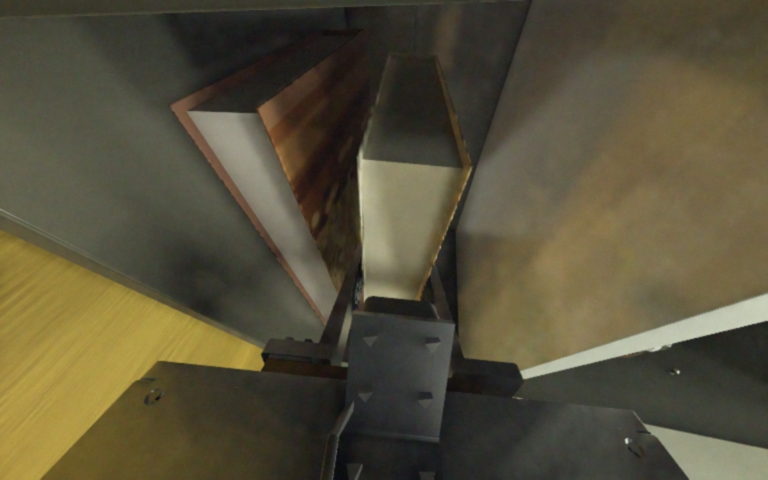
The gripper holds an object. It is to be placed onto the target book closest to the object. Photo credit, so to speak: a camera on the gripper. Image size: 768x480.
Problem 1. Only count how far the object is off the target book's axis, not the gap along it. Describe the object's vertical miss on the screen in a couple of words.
Too far down
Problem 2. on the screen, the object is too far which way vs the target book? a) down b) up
a
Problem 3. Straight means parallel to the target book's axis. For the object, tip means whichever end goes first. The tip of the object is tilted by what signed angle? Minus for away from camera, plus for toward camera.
+7°
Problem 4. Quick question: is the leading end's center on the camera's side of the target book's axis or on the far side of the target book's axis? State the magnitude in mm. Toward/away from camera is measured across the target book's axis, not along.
Unclear from this view: probably between 19.0 mm to the camera's side and 2.0 mm to the camera's side. A closer look or another angle would help.
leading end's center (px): [375, 222]
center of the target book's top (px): [360, 214]
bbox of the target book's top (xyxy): [260, 27, 380, 335]
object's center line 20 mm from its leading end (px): [395, 224]
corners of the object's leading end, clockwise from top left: [389, 51], [379, 236], [365, 345], [356, 155]
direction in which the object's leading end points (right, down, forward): [-1.00, -0.10, 0.01]
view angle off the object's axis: 87°
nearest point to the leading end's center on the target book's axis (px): [378, 216]
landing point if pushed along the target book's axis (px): [357, 221]
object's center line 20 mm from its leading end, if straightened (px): [395, 224]
